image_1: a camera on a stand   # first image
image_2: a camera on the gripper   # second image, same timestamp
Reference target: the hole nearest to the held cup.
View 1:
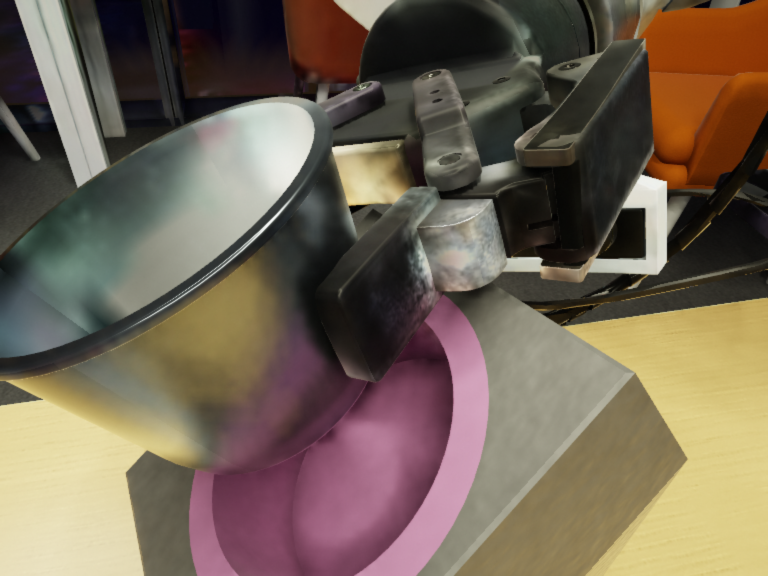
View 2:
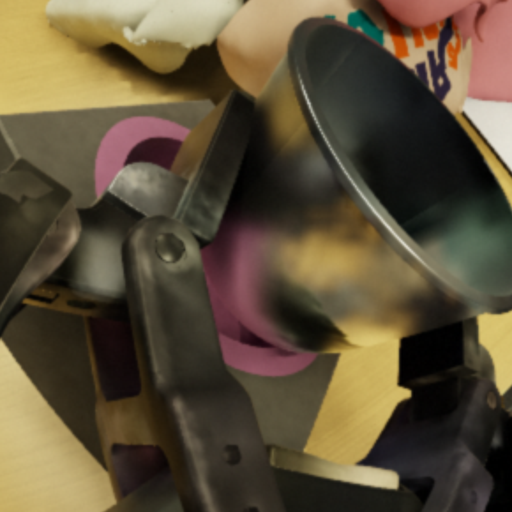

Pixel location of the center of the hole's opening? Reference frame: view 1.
[321, 429]
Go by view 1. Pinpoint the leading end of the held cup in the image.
[276, 372]
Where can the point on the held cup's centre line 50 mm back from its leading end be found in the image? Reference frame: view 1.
[150, 216]
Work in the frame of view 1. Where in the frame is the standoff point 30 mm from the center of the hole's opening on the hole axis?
[230, 371]
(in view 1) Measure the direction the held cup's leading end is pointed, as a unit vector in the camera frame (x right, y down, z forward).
[0.38, 0.70, 0.60]
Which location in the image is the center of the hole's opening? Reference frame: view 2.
[224, 235]
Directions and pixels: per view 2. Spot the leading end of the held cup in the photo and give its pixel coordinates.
[281, 258]
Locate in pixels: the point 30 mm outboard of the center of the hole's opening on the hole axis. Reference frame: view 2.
[301, 173]
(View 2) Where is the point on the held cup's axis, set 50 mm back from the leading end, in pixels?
[421, 154]
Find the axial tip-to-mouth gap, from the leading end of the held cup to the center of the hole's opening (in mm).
10.4 mm
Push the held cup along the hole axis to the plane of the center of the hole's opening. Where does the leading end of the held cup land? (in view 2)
[254, 277]
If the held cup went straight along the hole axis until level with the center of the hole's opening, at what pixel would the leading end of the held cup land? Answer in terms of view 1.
[303, 390]
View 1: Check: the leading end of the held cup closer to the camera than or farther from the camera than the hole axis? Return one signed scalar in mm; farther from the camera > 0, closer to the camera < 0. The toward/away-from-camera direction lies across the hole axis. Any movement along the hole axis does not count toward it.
13.8
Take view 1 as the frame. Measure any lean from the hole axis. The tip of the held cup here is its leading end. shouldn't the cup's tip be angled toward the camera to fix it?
yes
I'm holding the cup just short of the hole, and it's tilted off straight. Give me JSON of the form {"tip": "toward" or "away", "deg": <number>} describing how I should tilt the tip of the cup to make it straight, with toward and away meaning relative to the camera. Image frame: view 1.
{"tip": "toward", "deg": 4}
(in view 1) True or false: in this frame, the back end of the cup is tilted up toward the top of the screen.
True
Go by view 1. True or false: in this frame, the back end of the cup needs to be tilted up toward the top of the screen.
False
